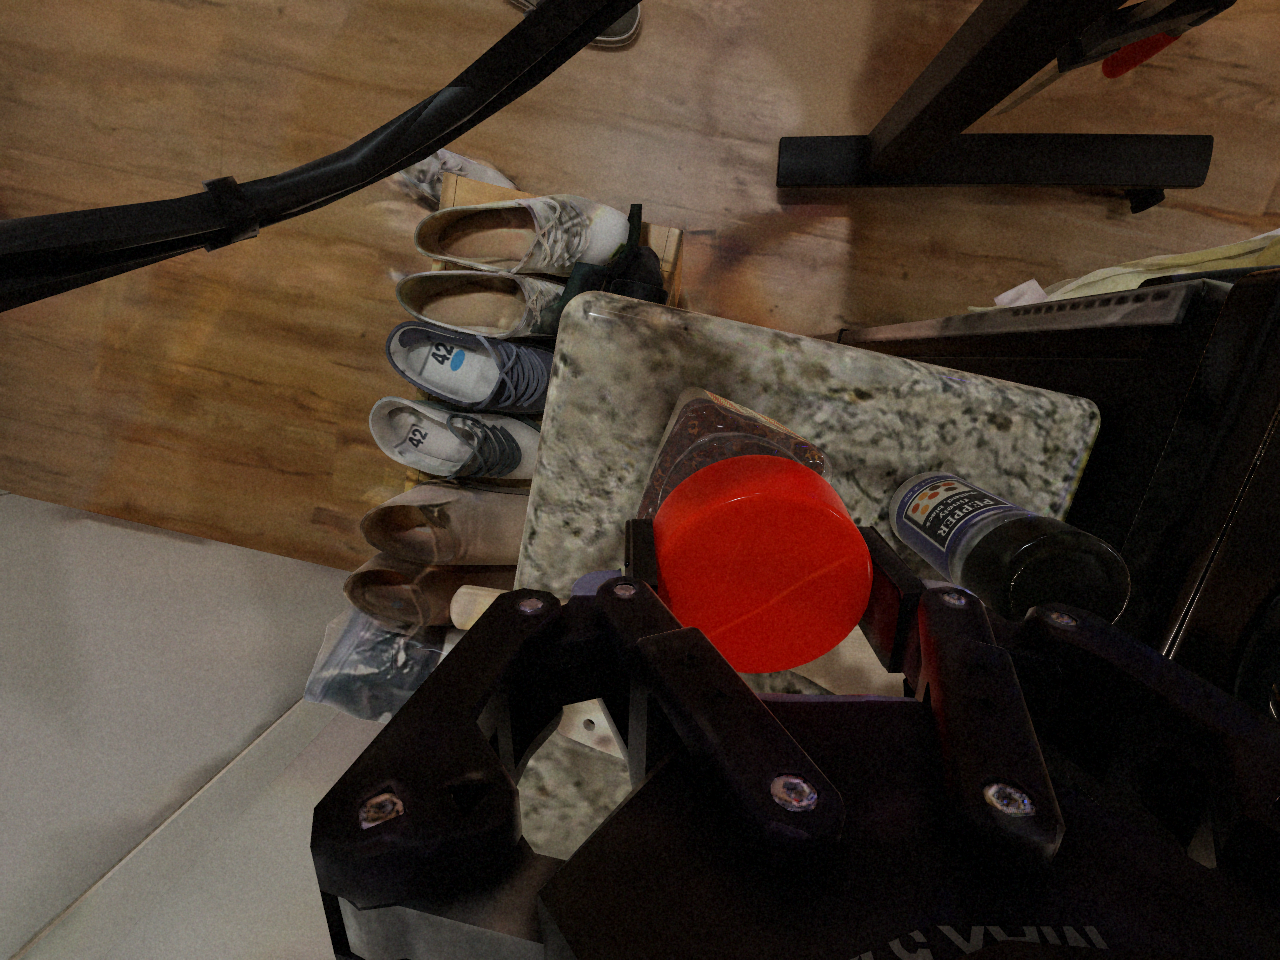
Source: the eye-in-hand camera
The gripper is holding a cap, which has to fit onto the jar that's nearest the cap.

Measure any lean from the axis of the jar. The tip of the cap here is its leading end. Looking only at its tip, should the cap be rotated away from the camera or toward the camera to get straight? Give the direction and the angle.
Away from the camera, 14°

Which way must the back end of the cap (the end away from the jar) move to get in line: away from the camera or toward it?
Toward it

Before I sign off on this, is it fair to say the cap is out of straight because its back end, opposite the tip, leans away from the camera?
Yes

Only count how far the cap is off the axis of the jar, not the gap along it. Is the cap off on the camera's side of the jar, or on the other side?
the other side

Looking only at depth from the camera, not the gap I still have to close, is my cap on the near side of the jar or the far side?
It's on the far side.
